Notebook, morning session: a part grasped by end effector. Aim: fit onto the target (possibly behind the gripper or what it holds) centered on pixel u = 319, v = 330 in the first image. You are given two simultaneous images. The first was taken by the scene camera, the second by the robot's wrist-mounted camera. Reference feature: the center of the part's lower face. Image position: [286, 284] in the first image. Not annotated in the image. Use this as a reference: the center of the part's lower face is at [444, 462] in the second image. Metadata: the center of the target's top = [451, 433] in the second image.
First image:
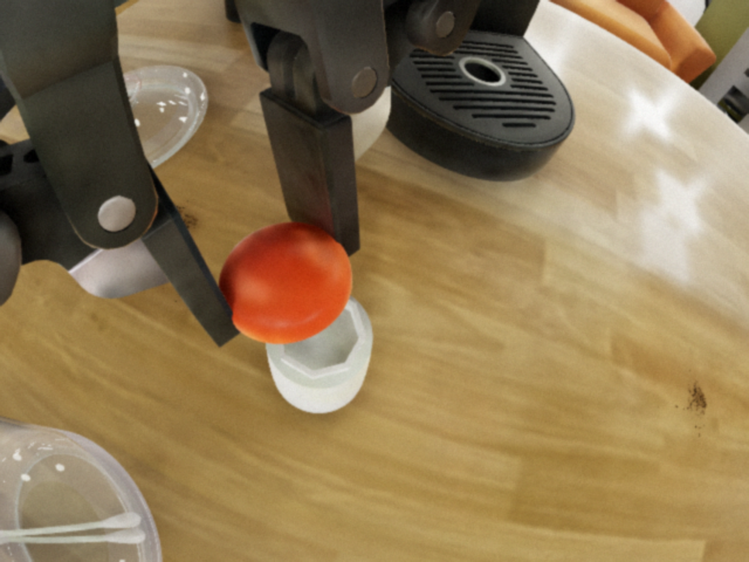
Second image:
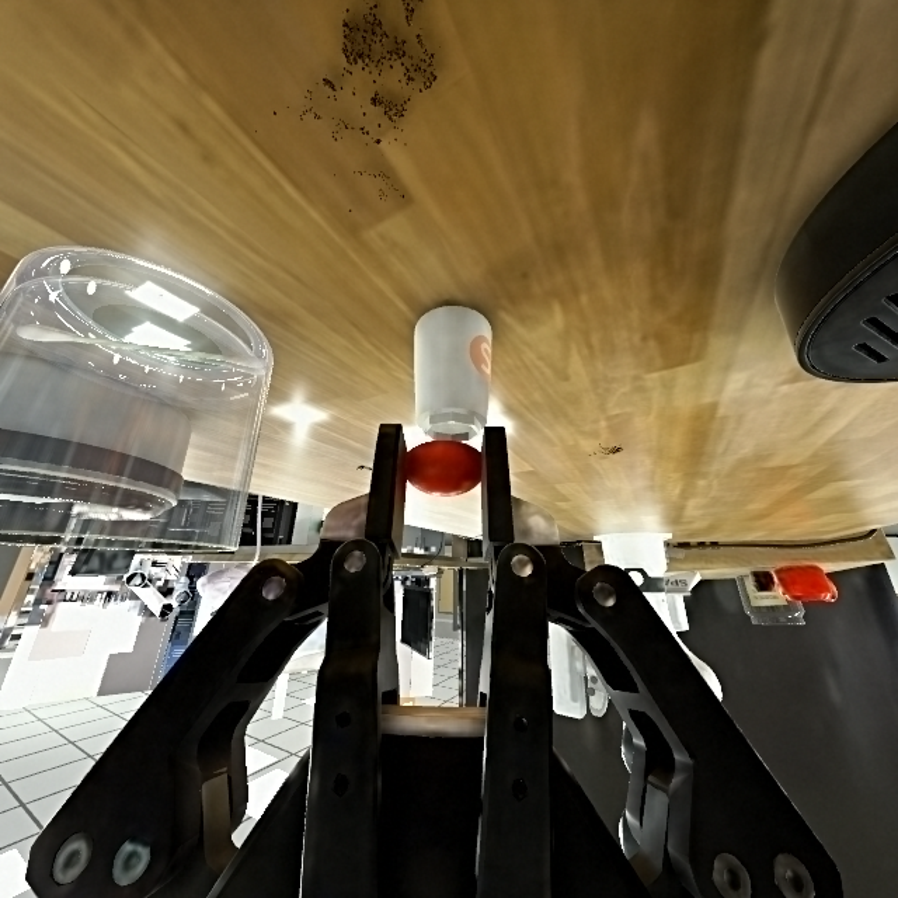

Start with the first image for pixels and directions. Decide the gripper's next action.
Tilt the part's tail end 7.3° right and 12.5° to the near side, pivoting on its leading end. Move the part 6.8 mm right and 6.4 mm to the near side. Then push it straight on.
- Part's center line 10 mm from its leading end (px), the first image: [276, 256]
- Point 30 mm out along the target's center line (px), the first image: [320, 281]
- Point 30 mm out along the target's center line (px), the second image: [450, 508]
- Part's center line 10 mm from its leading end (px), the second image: [443, 487]
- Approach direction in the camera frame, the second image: [0.02, -0.94, 0.34]
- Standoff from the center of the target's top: 15.1 mm
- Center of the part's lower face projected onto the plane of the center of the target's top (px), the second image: [445, 424]
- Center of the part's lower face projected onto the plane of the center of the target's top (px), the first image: [290, 308]
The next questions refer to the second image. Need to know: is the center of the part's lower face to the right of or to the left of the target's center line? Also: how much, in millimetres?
Left, 2.5 mm
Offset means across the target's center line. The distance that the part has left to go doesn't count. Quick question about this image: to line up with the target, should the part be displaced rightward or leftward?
It should be displaced rightward.
